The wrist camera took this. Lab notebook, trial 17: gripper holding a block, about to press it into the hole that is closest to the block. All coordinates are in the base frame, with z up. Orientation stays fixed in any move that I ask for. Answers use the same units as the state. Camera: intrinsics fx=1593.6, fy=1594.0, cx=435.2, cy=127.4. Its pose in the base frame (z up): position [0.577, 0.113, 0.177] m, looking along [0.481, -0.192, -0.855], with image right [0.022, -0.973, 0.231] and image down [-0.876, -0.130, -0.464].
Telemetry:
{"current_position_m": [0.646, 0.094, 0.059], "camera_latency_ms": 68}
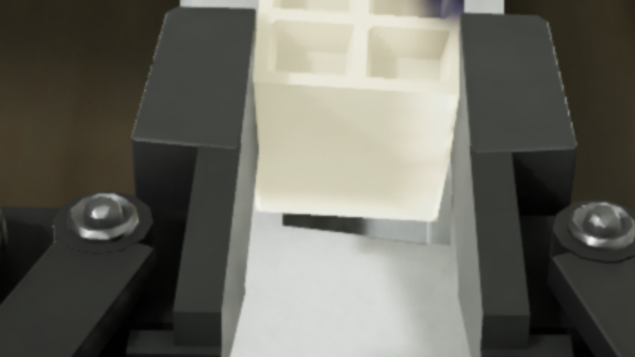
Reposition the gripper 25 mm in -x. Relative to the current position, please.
[-0.025, 0.000, 0.000]

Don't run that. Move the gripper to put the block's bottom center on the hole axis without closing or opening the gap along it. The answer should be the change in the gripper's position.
[0.005, -0.005, 0.000]

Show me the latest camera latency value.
68 ms
